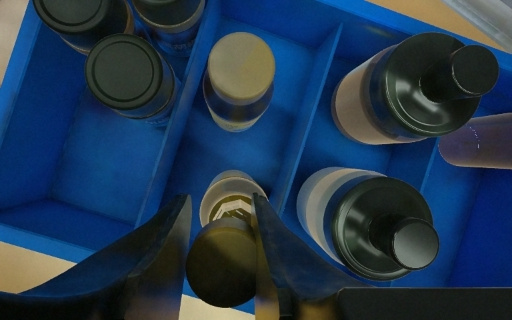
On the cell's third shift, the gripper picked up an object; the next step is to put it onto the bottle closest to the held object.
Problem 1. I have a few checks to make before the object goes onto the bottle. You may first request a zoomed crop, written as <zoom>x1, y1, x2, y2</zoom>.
<zoom>150, 170, 300, 320</zoom>
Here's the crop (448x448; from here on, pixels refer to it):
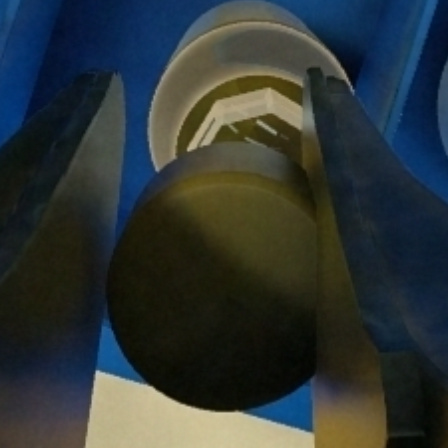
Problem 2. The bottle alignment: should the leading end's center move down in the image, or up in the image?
Up
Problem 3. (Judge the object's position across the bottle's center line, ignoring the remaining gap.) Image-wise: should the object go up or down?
Up
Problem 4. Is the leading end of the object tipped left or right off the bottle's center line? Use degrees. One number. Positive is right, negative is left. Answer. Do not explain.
1
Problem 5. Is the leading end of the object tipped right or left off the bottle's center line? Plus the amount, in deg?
1 deg right
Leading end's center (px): [232, 246]
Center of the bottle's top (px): [261, 179]
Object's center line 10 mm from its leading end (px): [230, 270]
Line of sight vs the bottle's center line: 12 deg
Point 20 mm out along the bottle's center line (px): [265, 214]
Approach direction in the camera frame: [-0.08, -0.02, 1.00]
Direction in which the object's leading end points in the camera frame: [-0.05, -0.03, 1.00]
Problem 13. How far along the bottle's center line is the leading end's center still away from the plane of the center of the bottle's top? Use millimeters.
Unclear from nearly end-on: about 0 to 14 mm. A look from the side would settle it.
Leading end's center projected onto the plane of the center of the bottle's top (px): [232, 227]
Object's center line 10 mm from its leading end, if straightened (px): [232, 269]
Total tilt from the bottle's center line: 1 deg
